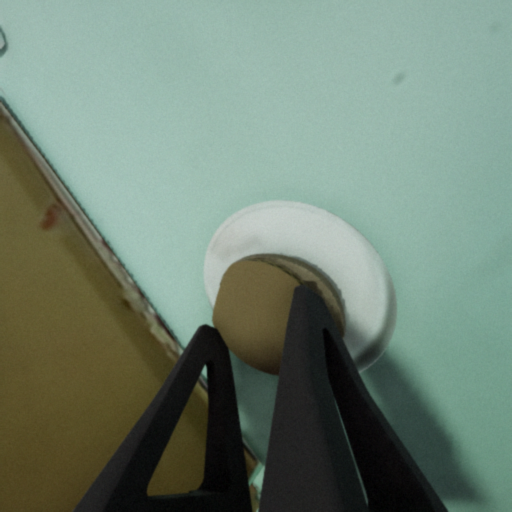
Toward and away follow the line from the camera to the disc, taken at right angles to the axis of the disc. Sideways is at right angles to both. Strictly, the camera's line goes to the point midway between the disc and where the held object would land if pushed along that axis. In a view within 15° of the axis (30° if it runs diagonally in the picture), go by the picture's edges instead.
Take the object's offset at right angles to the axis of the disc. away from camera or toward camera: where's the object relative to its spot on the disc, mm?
away from camera, 3.3 mm
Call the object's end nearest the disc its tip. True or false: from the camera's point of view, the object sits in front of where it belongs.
False
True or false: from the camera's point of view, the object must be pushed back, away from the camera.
False
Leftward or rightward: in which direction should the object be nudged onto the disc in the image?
Rightward
